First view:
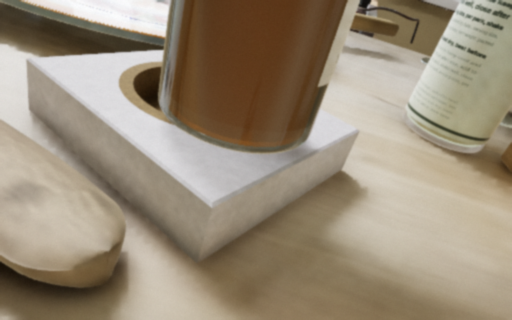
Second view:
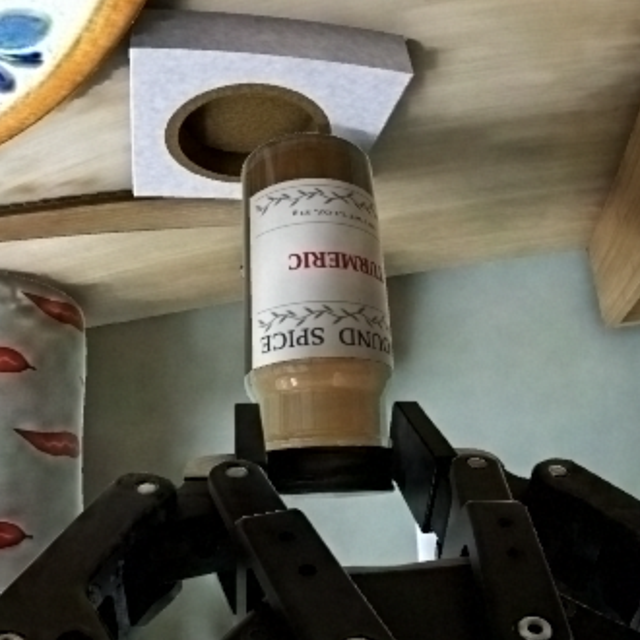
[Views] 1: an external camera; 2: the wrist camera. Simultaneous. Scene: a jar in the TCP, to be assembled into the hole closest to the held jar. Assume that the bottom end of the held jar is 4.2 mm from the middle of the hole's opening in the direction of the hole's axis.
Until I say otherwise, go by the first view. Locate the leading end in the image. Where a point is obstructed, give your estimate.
(235, 116)
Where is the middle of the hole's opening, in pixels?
(204, 93)
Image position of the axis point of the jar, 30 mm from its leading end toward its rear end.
(260, 13)
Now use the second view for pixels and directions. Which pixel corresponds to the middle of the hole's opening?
(248, 138)
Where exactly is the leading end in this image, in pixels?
(306, 167)
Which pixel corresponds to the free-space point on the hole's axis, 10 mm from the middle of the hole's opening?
(249, 162)
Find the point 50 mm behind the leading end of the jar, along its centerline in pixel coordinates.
(314, 298)
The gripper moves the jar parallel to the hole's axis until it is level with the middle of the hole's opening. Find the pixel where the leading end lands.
(305, 158)
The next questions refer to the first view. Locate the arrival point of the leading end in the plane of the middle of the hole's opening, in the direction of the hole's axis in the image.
(232, 128)
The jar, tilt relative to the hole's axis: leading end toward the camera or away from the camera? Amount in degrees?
Toward, 1°
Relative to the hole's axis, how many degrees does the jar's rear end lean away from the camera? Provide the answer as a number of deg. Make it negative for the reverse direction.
1
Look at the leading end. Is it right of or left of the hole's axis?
Right
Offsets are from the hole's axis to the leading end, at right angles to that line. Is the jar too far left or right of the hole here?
right
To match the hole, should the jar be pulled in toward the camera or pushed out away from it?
Pushed out
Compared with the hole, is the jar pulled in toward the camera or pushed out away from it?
Pulled in
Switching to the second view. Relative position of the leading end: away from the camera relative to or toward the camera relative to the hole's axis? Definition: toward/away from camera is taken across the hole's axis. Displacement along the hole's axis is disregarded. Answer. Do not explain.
Away
